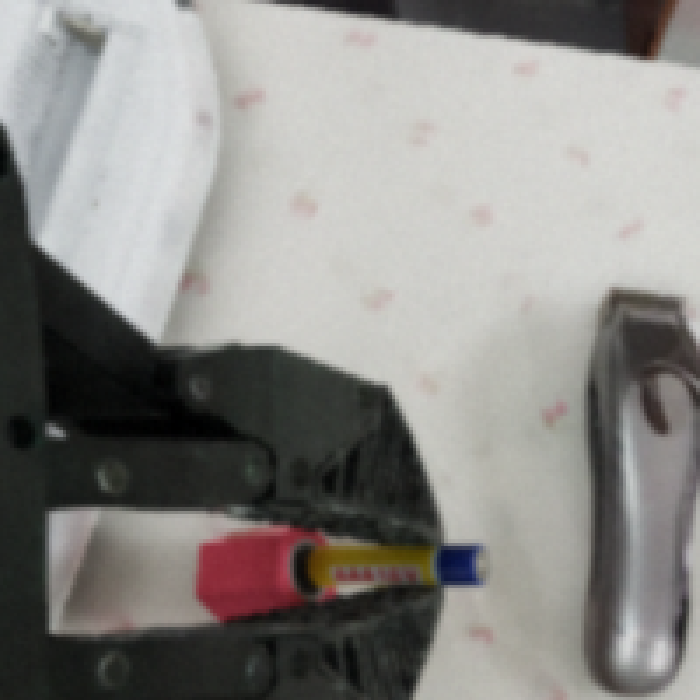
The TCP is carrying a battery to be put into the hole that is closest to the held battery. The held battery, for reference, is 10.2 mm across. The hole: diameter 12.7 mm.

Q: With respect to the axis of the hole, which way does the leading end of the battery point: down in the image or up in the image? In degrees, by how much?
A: Up, 6.4 deg

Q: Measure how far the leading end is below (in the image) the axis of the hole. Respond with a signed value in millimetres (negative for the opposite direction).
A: -0.6

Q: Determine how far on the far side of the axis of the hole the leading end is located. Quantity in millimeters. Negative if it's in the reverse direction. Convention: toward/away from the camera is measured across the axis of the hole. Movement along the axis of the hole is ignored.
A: 1.6
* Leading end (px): (319, 565)
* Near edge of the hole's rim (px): (292, 571)
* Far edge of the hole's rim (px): (325, 567)
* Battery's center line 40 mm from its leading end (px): (468, 564)
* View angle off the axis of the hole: 54.7 deg
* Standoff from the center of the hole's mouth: 1.6 mm
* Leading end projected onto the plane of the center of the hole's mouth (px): (313, 566)
